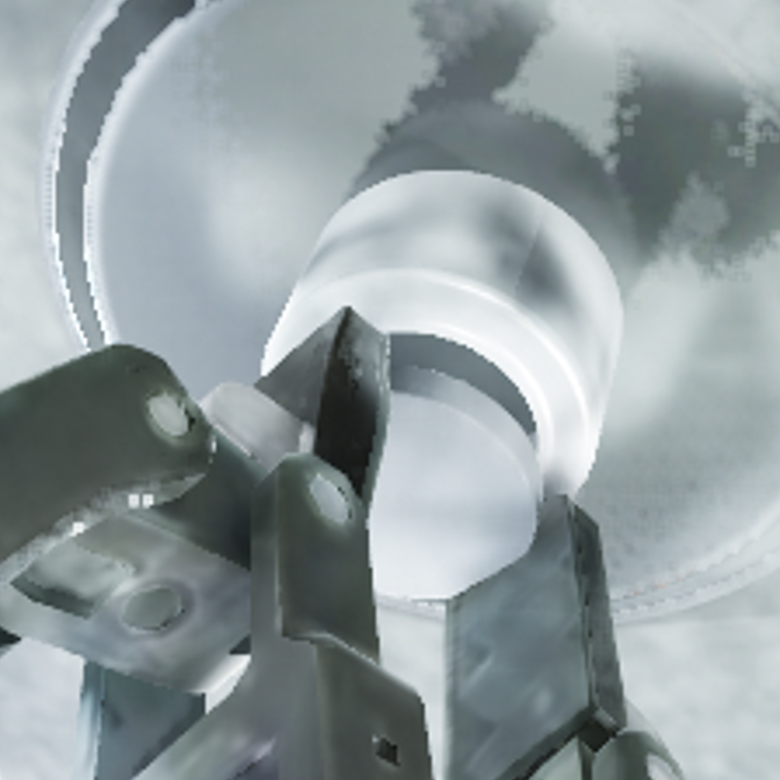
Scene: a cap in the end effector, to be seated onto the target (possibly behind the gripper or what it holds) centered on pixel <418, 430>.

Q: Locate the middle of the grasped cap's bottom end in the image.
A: [410, 466]

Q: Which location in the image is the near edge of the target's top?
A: [454, 333]

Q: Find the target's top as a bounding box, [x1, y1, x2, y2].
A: [296, 325, 545, 529]

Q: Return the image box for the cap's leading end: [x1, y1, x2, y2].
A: [278, 359, 543, 565]

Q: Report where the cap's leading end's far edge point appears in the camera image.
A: [377, 555]

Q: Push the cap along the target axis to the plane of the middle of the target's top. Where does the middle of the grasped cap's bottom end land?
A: [414, 454]

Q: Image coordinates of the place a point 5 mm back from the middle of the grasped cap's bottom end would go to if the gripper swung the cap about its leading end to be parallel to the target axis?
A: [399, 494]

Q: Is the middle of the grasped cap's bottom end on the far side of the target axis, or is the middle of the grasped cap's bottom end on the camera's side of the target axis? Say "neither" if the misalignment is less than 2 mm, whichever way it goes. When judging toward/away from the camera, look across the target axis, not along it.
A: Far side

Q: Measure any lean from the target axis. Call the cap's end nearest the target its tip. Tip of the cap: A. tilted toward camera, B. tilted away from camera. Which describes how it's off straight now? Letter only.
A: A

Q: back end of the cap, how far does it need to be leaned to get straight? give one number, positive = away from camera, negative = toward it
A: -3°
